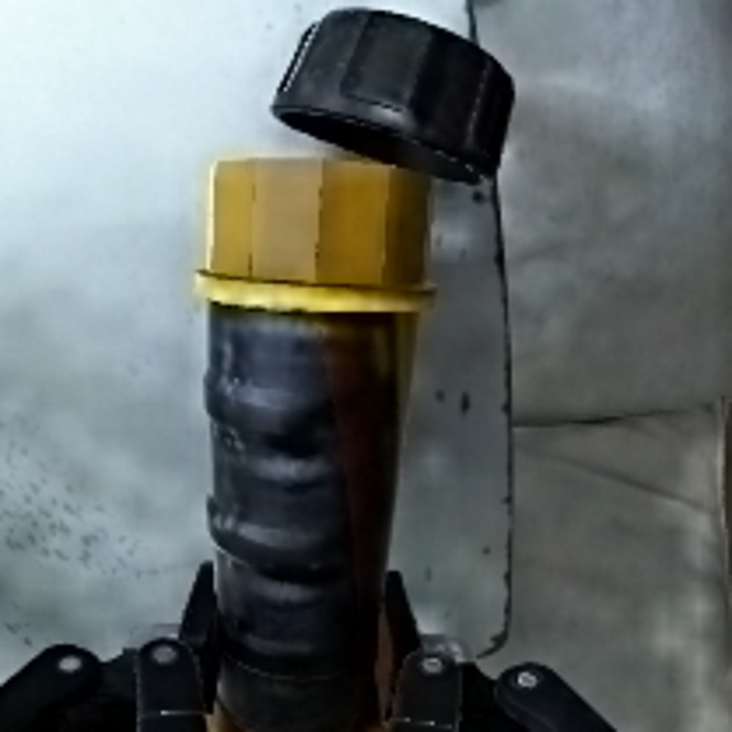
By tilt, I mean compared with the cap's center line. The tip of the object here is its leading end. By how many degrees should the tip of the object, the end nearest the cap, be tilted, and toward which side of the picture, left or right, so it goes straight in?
15° to the right

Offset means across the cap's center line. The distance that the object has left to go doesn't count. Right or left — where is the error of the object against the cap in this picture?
Left
